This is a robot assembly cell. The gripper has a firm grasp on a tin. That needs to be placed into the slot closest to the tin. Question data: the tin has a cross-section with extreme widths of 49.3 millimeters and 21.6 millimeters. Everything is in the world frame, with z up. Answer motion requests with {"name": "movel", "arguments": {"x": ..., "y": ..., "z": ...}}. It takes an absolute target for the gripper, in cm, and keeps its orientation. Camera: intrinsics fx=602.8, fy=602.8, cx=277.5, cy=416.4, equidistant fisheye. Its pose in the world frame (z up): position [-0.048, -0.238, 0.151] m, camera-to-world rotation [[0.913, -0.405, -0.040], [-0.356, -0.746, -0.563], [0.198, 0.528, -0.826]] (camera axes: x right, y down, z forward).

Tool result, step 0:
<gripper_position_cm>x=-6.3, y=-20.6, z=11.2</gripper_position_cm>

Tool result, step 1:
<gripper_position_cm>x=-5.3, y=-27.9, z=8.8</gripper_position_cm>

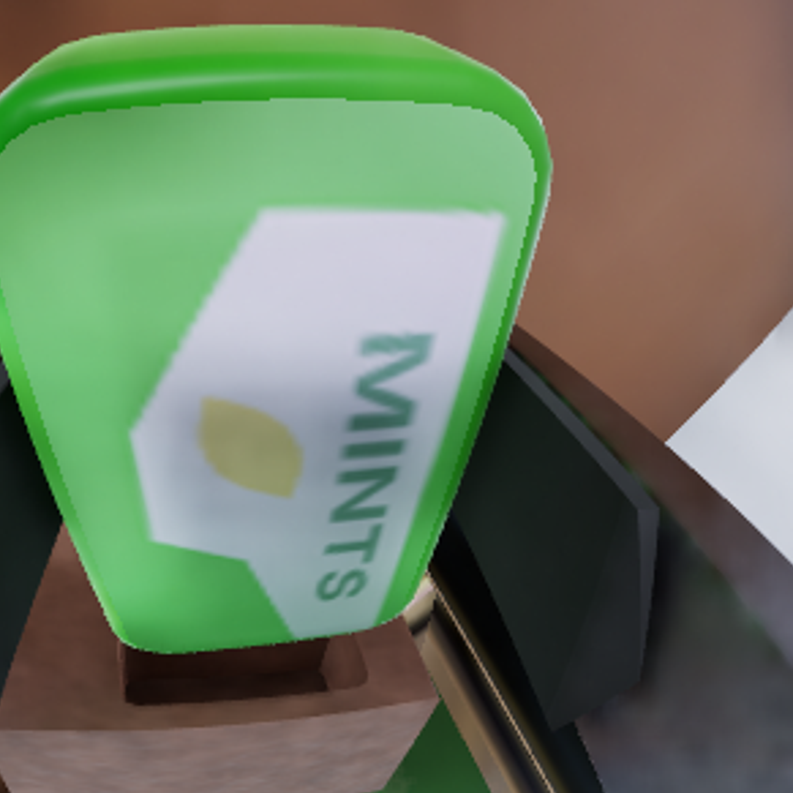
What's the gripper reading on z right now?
8.8

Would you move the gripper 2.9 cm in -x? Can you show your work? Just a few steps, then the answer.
Now at x=-5.3, y=-27.9, z=8.8
Move by x=-2.9, y=0.0, z=0.0
x: -5.3 - 2.9 = -8.2
y: -27.9 + 0.0 = -27.9
z: 8.8 + 0.0 = 8.8
Final answer: {"name": "movel", "arguments": {"x": -8.2, "y": -27.9, "z": 8.8}}

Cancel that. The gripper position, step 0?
x=-6.3, y=-20.6, z=11.2
